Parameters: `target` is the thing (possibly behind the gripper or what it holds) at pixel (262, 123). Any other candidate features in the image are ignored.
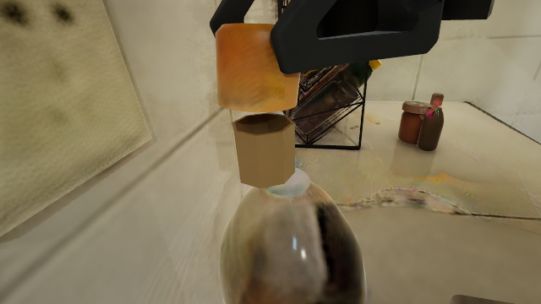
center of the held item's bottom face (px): [257, 102]
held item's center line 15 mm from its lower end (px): [257, 64]
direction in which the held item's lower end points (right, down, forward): [-0.03, 0.92, 0.40]
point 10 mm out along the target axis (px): [260, 100]
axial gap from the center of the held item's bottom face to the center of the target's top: 0.98 cm
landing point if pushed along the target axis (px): [259, 123]

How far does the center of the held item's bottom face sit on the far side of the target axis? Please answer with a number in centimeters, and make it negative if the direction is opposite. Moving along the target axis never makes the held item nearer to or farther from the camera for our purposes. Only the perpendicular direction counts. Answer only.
-0.09

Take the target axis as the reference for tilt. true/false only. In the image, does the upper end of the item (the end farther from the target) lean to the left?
false

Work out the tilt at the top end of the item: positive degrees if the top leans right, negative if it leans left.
+5°

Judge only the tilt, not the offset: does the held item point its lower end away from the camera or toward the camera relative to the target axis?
toward

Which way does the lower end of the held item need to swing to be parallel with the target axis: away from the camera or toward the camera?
away
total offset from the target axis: 0.17 cm
